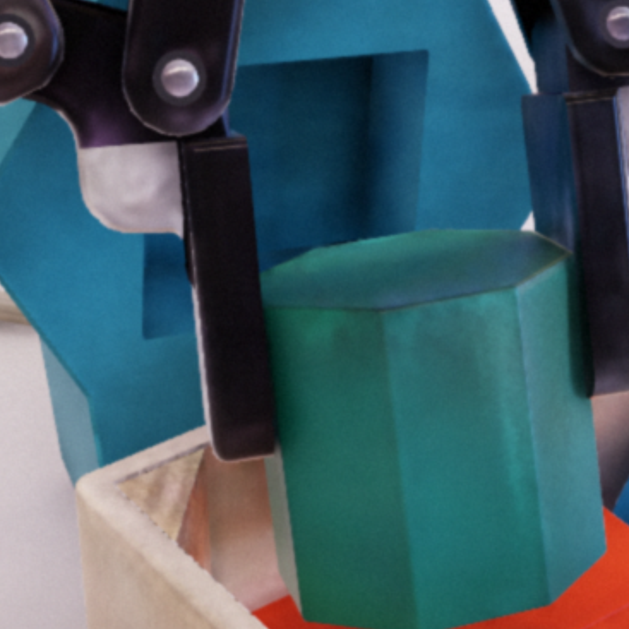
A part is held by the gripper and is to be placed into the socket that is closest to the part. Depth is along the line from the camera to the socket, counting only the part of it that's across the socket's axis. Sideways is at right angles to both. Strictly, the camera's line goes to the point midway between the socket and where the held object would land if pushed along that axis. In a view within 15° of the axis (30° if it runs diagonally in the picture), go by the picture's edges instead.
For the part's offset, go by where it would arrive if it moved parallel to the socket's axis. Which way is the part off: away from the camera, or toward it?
away
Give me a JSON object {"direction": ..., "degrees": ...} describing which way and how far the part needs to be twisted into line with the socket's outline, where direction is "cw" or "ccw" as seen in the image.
{"direction": "cw", "degrees": 5}
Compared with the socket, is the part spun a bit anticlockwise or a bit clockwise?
anticlockwise
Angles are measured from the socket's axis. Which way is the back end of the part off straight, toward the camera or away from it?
Toward the camera, by 19°.
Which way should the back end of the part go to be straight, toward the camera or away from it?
Away from the camera, by 19°.
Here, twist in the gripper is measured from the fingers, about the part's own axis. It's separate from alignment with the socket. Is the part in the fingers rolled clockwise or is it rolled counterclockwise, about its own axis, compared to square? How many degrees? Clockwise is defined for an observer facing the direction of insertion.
1 degree counterclockwise
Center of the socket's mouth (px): [286, 194]
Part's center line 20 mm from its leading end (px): [425, 418]
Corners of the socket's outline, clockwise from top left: [145, 73], [429, 49], [409, 300], [142, 340]
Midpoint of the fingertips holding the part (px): [429, 423]
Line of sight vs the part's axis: 20 degrees
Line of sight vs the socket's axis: 33 degrees
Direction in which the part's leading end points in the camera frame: [-0.30, -0.10, 0.95]
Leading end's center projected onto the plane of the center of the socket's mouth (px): [290, 242]
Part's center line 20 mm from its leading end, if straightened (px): [446, 460]
